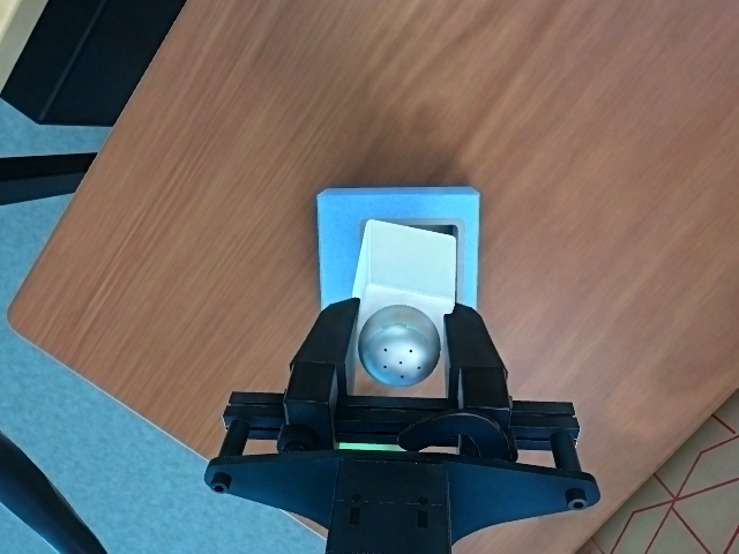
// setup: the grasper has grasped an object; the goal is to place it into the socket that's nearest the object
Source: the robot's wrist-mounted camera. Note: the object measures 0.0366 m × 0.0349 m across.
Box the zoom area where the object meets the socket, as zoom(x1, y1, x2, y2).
zoom(280, 110, 560, 390)
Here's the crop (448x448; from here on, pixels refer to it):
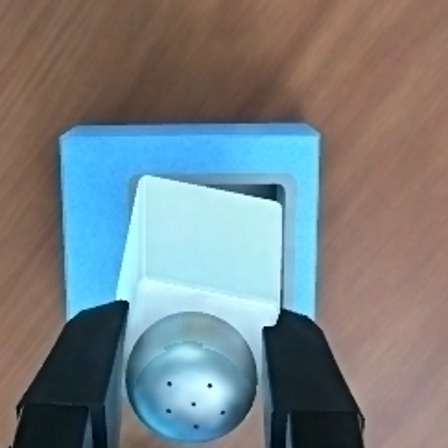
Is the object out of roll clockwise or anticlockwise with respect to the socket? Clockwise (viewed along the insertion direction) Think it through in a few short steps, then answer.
Across its leading end, its midline runs from (128,235) to (266,263)
Matched to the socket, that would run from (126,249) to (268,249)
So it's rolled about 13° clockwise
Final answer: Clockwise
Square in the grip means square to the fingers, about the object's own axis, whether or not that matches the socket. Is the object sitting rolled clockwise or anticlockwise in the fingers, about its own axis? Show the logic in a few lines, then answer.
Across its leading end, its midline runs from (128,235) to (266,263)
Square in the fingers, that would run from (126,249) to (268,249)
So it's rolled about 12° clockwise
Final answer: Clockwise
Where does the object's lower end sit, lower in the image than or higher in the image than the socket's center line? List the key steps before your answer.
Leading end at (197,249), socket at (211,252)
Gap along the axis ≈ 23.9 mm
Pushed straight in, it lands at (197,230)
Its miss has a component of 21.7 px toward the top of the picture
Scale that way ≈ 3.42 px/mm
Offset = 21.7 / 3.42 = 6.3 mm
Final answer: Higher
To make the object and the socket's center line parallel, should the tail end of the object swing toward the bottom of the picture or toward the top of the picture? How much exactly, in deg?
10° up
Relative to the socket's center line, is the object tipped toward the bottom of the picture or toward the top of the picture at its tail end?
Down
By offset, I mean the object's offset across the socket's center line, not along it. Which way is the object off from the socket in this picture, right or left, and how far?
Left, 4.2 mm
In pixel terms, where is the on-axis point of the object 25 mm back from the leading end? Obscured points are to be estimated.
(196,290)
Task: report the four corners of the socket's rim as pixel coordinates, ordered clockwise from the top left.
(138,184), (285,183), (282,318), (141,318)
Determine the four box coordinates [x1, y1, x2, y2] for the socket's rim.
[138, 183, 285, 318]
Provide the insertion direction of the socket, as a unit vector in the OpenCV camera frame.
[0.06, -0.24, 0.97]
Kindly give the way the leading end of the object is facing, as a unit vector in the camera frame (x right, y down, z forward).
[0.06, -0.41, 0.91]
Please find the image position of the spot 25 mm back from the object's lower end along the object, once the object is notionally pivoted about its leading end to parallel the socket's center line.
(196,273)
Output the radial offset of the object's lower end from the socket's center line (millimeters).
7.6
